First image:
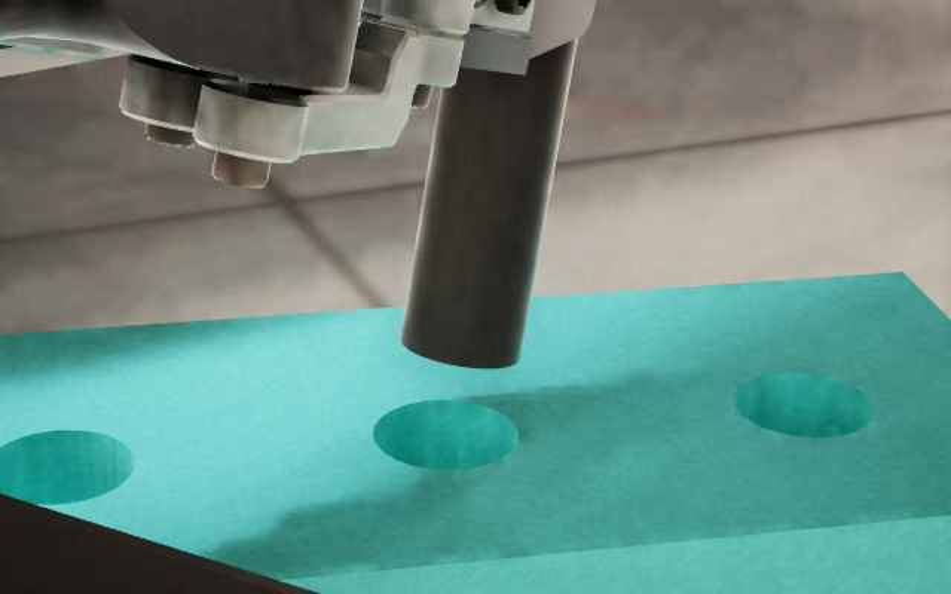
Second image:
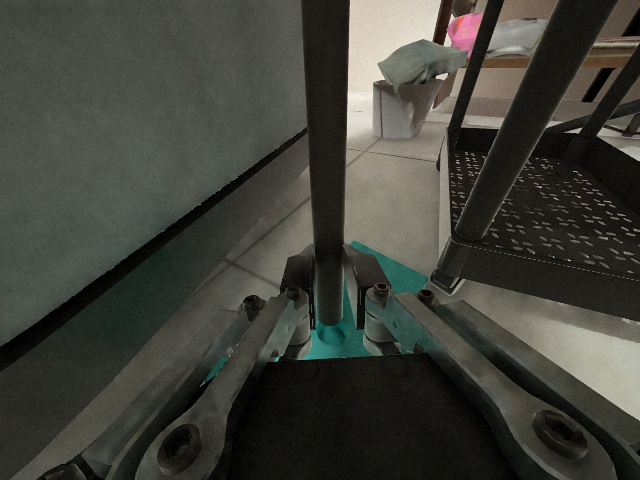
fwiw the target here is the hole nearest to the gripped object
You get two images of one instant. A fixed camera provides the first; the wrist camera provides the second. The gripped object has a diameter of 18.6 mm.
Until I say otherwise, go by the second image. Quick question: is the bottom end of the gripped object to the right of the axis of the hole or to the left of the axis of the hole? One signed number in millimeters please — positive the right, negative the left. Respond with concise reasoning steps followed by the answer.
Leading end at (329, 315), hole at (331, 330)
Gap along the axis ≈ 12.5 mm
Pushed straight in, it lands at (329, 324)
Its miss has a component of 1.2 px to the left
Scale that way ≈ 1.32 px/mm
Offset = 1.2 / 1.32 = 0.9 mm
Final answer: -0.9
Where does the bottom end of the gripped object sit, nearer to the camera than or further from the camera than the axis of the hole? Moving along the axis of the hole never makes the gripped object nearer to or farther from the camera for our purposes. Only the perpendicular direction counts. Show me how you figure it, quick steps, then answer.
The second image: leading end at (329, 315), hole at (331, 330)
The first image: leading end at (459, 349), hole at (445, 433)
Let g be the gap along the axis, d the offset away from the second image's camera, and s the offset to the right in the second image
s ≈ -0.9 mm
In the second image it looks 9.6 mm out along the axis: 0.46 g + 0.89 d + 0.01 s = 9.6
In the first image it looks 12.9 mm out along the axis: 0.88 g + 0.39 d - 0.29 s = 12.9
Solving: g = 12.4 mm, d = 4.4 mm
Final answer: Further
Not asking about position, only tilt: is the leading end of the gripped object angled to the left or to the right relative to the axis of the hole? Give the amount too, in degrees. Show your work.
Leading end at (329, 315)
50 mm back along its center line: (328, 257)
If it were straight, that would be at (328, 269)
The difference has a component of 0.5 px to the right
At about 1.66 px/mm, that's 0.5 / 1.66 = 0.3 mm
Its top leans asin(0.3 / 50) = 0° that way
Final answer: 0°
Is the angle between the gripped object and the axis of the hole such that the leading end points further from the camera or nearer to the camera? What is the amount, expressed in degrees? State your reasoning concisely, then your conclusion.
If it were straight, the gripped object would be seen about 30° from end-on
It's seen about 43° from end-on
Its top leans 43 - 30 = 13° further from the camera, so its leading end points nearer to the camera
Final answer: 13° nearer
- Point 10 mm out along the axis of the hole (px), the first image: (447, 375)
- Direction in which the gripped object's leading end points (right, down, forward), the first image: [-0.16, 0.95, 0.25]
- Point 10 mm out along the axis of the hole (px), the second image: (331, 323)
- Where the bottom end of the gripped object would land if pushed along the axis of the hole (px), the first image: (458, 421)
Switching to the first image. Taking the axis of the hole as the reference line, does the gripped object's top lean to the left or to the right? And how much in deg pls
8° right
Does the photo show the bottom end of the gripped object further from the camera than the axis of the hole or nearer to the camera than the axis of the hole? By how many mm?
4.1 mm further
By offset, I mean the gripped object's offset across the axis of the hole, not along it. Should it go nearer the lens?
Yes
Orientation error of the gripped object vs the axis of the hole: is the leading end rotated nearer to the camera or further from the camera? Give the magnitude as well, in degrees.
10° nearer
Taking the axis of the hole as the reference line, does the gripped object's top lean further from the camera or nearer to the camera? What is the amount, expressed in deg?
10° further
